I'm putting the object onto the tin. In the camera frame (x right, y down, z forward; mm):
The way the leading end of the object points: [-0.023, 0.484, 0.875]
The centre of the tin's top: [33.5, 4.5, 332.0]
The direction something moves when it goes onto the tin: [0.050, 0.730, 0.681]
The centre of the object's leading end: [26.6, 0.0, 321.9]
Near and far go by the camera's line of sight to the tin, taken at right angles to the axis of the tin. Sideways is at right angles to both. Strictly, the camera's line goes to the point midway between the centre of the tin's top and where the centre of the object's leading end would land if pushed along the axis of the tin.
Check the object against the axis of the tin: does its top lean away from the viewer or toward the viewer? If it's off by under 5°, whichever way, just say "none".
toward
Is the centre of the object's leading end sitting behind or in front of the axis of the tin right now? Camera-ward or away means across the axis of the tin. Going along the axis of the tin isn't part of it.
in front
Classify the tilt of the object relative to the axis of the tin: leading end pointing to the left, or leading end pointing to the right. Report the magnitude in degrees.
5° left
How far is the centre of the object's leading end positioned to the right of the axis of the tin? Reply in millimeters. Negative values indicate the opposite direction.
-6.1
